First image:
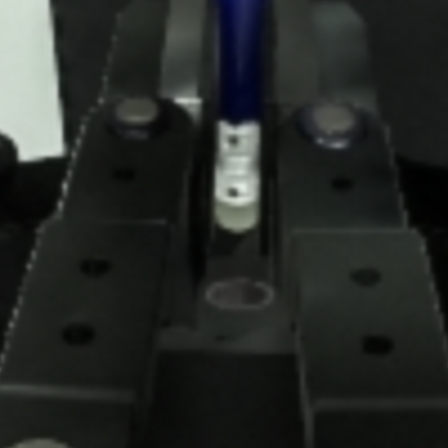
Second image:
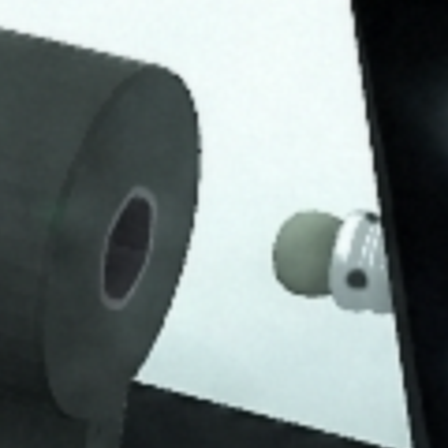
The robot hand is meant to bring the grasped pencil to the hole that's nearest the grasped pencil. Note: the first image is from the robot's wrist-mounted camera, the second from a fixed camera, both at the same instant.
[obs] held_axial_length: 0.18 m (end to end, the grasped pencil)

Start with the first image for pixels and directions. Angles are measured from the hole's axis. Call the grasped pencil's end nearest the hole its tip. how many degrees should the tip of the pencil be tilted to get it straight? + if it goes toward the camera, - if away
+8°
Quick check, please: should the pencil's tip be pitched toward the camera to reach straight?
Yes
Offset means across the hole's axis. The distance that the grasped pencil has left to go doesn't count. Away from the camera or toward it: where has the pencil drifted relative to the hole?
Toward it
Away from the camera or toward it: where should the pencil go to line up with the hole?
Away from it
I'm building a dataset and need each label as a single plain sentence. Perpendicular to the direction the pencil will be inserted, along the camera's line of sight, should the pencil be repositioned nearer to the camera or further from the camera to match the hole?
It should be repositioned further from the camera.
